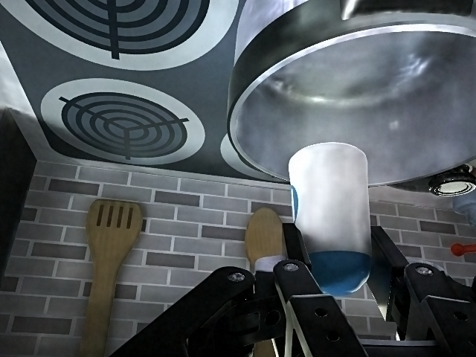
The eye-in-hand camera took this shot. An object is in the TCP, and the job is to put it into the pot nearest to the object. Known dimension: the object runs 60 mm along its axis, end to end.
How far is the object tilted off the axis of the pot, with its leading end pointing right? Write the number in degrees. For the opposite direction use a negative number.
0
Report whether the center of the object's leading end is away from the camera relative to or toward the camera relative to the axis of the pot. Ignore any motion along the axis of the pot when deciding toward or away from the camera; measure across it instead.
Away
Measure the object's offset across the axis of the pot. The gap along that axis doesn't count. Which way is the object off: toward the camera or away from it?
Away from the camera, 5.7 mm.
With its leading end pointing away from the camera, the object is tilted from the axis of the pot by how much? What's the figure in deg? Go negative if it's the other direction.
0
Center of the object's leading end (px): (326, 158)
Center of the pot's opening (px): (368, 133)
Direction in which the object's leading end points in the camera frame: [0.03, -0.91, 0.41]
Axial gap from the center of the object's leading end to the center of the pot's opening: 7.2 mm
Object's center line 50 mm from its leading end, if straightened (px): (334, 269)
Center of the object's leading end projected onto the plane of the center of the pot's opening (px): (325, 144)
